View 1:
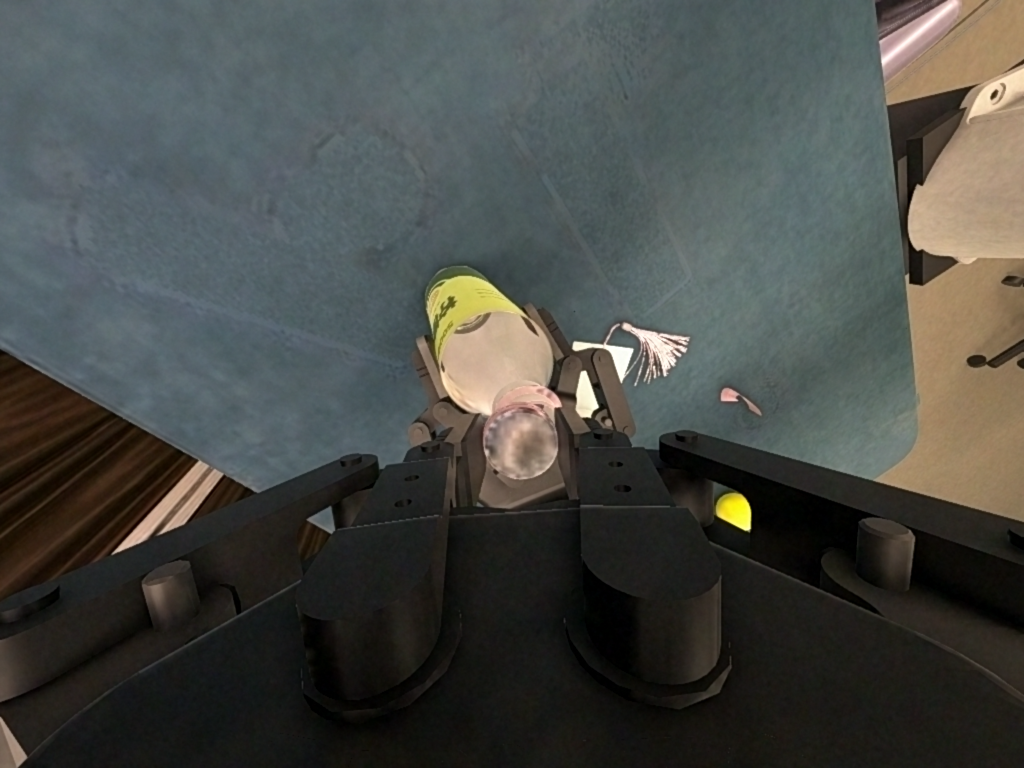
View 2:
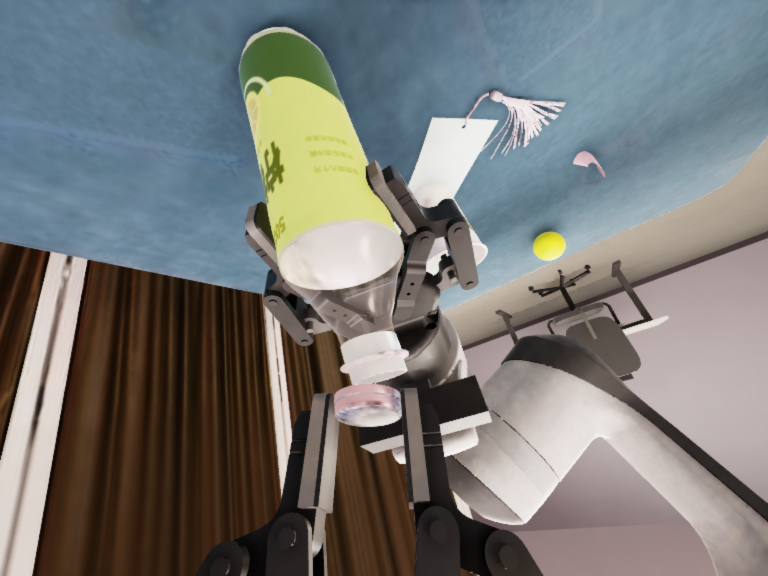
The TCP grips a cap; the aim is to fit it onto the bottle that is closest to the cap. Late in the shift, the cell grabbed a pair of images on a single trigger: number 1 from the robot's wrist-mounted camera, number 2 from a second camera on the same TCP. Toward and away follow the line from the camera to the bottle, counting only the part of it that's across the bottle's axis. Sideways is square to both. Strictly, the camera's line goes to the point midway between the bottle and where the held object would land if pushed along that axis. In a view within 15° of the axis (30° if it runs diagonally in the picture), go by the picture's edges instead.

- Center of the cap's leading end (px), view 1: (519, 437)
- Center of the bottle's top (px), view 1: (532, 427)
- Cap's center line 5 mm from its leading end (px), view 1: (519, 441)
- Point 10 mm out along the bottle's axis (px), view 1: (539, 441)
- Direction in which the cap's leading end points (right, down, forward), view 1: [0.02, -0.17, 0.98]
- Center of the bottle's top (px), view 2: (380, 378)
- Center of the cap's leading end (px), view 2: (367, 397)
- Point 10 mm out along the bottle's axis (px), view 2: (386, 401)
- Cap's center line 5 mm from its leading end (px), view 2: (367, 409)
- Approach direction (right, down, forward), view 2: [-0.25, -0.88, 0.40]
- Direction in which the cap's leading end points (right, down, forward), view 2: [-0.03, -0.76, 0.65]
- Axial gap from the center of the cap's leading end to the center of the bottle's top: 6.3 mm
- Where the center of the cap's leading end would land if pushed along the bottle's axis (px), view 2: (364, 382)
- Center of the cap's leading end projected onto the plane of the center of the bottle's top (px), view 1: (516, 428)
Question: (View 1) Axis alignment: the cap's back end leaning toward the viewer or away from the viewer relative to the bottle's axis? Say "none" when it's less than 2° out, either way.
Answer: Toward
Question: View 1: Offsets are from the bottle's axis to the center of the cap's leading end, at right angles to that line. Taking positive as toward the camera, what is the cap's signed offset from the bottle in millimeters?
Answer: +3.0 mm
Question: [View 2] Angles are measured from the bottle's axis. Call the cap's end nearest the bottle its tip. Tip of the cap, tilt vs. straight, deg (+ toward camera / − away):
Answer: -16°
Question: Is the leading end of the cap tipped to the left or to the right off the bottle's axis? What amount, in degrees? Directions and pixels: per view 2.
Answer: Right, 12°
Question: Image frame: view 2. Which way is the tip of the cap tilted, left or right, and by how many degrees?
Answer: Right, 12 degrees
